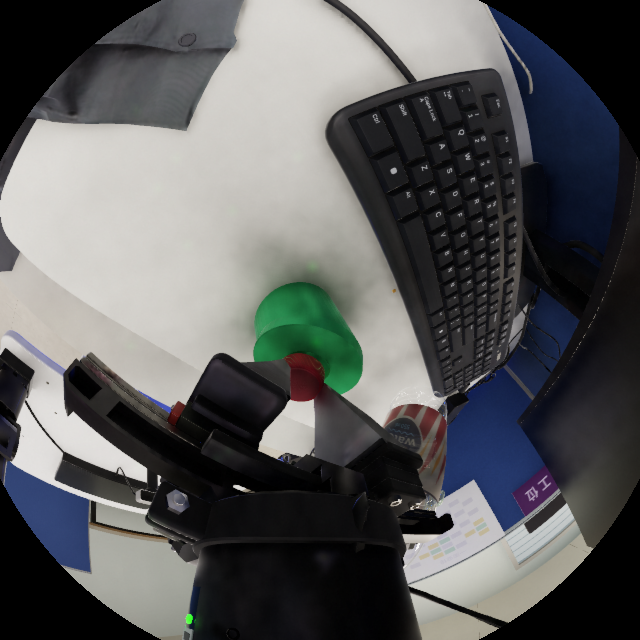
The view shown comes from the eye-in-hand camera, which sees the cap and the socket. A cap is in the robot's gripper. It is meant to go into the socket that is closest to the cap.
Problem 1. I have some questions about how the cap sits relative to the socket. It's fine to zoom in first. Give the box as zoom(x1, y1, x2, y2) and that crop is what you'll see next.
zoom(250, 300, 360, 410)
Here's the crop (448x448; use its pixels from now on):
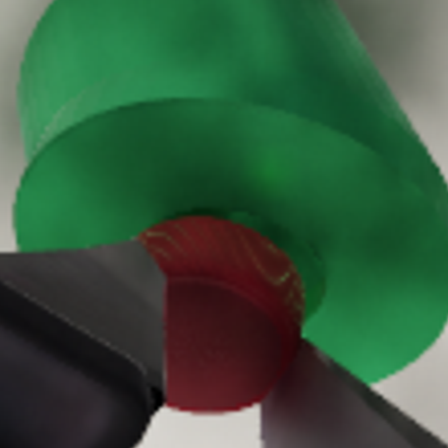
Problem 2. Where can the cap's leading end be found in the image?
(207, 297)
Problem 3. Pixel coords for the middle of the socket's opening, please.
(229, 276)
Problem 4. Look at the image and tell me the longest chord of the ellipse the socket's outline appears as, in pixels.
195
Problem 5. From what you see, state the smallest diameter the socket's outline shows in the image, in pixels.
122
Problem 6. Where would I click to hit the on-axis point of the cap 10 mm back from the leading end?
(199, 339)
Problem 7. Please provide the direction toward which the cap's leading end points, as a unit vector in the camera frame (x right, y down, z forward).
[0.06, -0.45, 0.89]
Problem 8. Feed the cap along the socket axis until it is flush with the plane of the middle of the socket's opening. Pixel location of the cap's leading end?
(222, 239)
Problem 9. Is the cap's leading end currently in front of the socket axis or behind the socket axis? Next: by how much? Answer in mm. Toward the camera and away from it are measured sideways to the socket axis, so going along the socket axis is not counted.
9.1 mm in front
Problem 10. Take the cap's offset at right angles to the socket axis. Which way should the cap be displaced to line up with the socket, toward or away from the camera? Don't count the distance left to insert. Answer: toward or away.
away
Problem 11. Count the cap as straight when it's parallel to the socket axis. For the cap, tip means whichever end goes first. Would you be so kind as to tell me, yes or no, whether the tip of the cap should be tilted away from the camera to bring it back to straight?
No
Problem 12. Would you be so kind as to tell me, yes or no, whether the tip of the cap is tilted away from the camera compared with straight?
Yes
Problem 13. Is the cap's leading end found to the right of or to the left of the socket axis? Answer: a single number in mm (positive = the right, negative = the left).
-2.7
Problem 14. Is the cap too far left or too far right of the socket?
left
